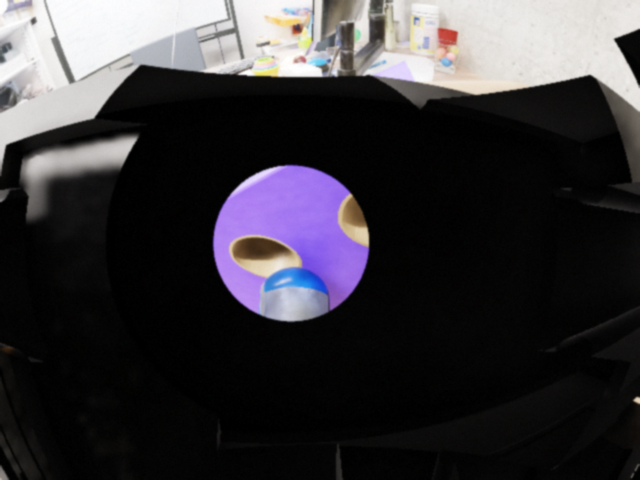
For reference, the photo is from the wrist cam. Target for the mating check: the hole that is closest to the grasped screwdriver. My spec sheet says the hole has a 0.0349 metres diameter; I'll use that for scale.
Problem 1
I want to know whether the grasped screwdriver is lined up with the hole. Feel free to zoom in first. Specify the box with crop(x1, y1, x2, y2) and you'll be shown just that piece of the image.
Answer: crop(200, 190, 430, 420)
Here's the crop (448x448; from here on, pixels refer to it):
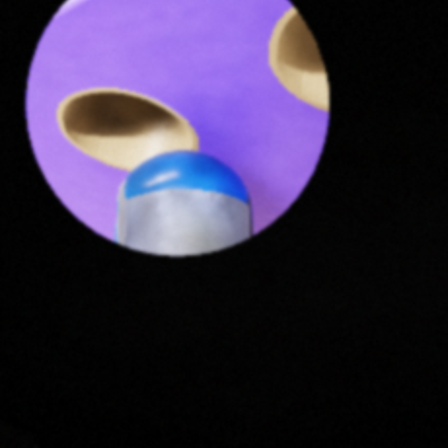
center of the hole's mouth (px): (126, 134)
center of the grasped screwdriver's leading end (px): (182, 161)
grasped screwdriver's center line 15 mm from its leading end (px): (183, 214)
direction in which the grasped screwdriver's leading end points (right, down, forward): [-0.05, -0.82, 0.57]
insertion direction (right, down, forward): [0.13, -0.78, 0.61]
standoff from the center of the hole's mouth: 3.0 mm
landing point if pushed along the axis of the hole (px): (184, 151)
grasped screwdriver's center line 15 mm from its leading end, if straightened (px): (172, 212)
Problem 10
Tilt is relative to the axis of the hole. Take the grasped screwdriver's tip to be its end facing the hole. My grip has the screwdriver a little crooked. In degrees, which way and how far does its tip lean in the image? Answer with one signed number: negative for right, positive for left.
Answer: 10.8°
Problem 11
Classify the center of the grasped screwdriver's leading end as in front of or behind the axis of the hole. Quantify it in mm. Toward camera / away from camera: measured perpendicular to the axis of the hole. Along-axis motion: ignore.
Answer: behind, 1.0 mm
